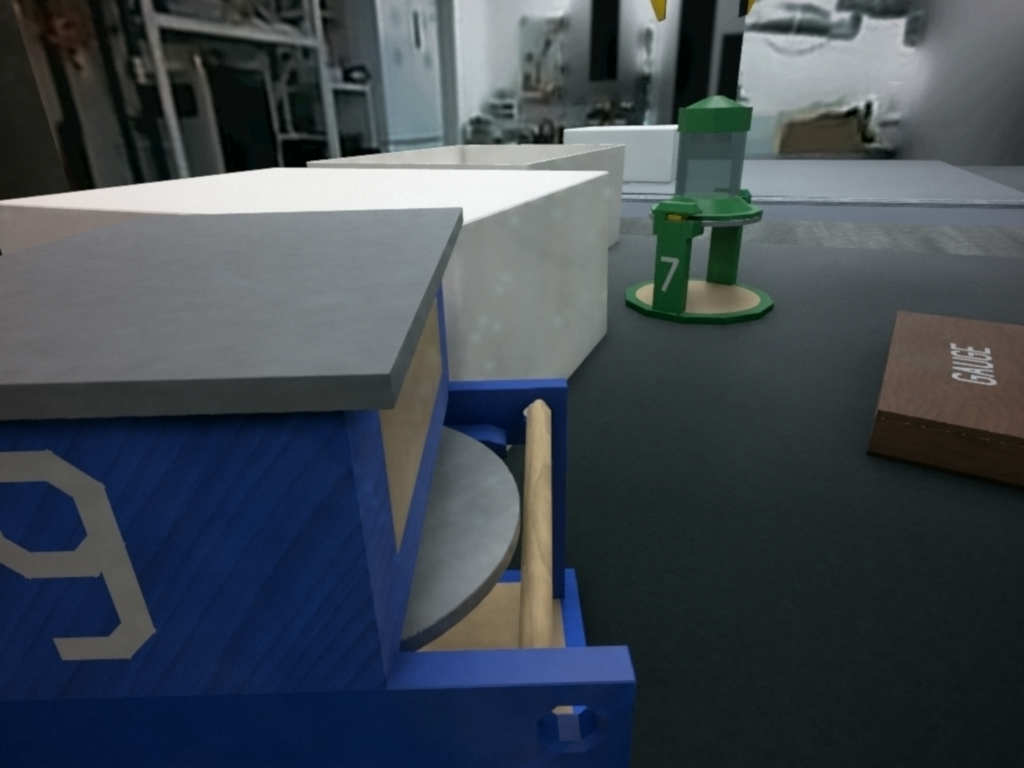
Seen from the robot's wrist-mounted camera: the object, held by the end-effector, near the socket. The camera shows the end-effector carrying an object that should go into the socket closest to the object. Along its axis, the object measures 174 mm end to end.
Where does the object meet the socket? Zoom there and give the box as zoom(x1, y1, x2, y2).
zoom(470, 330, 610, 470)
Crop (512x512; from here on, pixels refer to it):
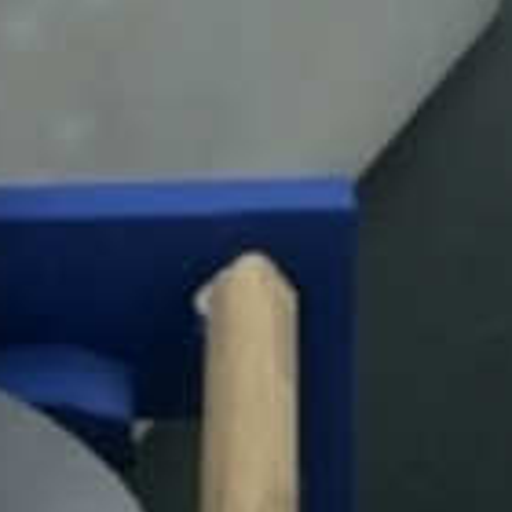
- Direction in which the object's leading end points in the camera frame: [0.04, -0.63, 0.78]

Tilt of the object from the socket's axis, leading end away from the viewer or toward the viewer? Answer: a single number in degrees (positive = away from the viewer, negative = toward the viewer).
-14

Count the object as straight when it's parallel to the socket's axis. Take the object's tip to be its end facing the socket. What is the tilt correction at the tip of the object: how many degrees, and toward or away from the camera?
14° away from the camera
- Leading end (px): (252, 266)
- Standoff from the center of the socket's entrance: 2.6 mm
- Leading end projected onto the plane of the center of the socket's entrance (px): (251, 254)
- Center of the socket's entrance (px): (245, 316)

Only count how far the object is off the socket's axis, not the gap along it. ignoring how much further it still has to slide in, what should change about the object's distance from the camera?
make it farther

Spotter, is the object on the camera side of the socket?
Yes
